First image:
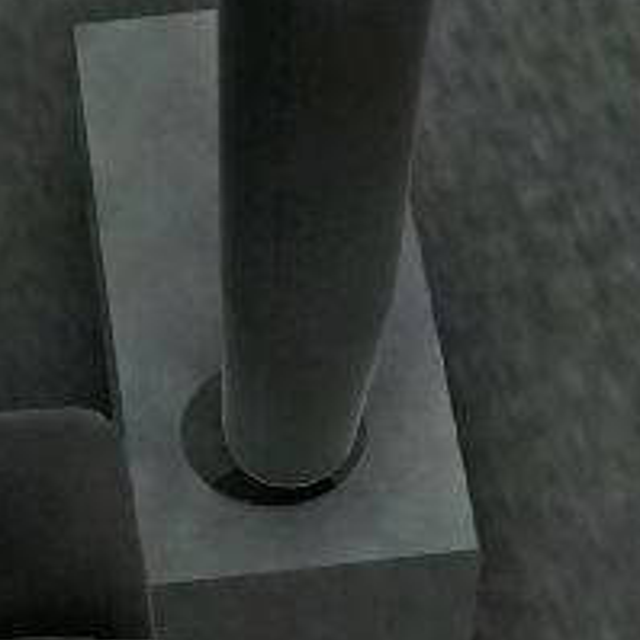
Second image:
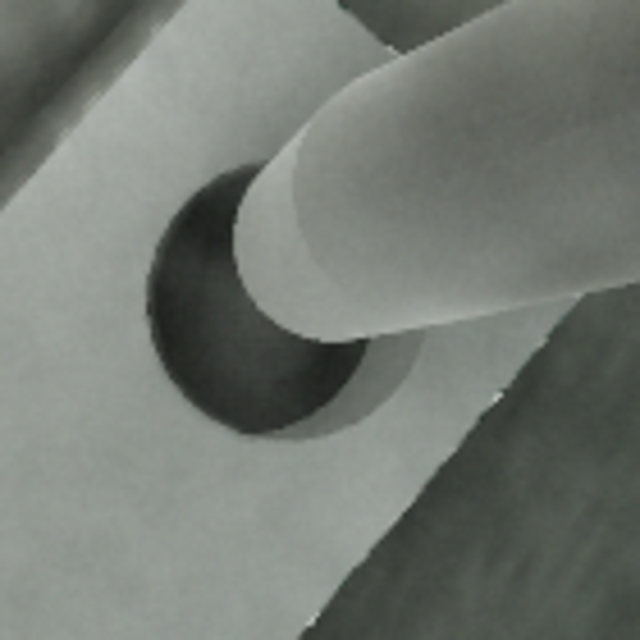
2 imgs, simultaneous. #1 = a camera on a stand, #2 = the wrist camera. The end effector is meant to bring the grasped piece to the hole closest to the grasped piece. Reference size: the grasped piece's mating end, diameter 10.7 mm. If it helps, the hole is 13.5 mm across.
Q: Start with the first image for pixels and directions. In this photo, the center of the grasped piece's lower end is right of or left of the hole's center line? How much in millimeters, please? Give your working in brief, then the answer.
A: Leading end at [287, 439], hole at [273, 430]
Gap along the axis ≈ 2.6 mm
Pushed straight in, it lands at [287, 459]
Its miss has a component of 14.6 px right
Scale that way ≈ 13.8 px/mm
Offset = 14.6 / 13.8 = 1.1 mm
Answer: Right, 1.1 mm
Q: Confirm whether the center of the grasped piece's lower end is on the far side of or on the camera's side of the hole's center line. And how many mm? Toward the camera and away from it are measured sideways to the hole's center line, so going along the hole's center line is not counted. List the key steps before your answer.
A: Leading end at [287, 439], hole at [273, 430]
Gap along the axis ≈ 2.6 mm
Pushed straight in, it lands at [287, 459]
Its miss has a component of 28.4 px towards the camera
Scale that way ≈ 11.39 px/mm
Offset = 28.4 / 11.39 = 2.5 mm
Answer: Camera's side, 2.5 mm
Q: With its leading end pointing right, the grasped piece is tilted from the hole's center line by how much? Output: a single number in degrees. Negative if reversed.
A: -3
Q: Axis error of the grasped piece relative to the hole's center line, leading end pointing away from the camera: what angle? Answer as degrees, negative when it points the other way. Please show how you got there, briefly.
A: If it were straight, the grasped piece would be seen about 34° from end-on
It's seen about 28° from end-on
Its back end leans 34 - 28 = 6° towards the camera, so its leading end points away from the camera
Answer: +6
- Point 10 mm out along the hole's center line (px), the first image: [273, 350]
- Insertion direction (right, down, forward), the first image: [0.05, 0.50, 0.86]
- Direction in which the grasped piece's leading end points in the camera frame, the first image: [0.01, 0.41, 0.91]
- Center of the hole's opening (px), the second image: [289, 299]
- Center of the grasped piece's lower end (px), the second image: [324, 246]
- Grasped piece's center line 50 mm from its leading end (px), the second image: [609, 94]
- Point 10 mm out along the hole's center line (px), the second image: [326, 298]
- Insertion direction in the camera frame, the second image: [-0.36, 0.15, 0.92]
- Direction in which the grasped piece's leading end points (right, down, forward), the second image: [-0.40, 0.25, 0.88]
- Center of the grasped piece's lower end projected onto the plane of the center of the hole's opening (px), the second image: [315, 246]
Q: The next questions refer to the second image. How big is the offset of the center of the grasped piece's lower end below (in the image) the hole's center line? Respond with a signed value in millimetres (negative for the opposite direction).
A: -2.5
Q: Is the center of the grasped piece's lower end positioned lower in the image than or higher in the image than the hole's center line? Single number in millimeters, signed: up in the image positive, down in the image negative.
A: +2.5
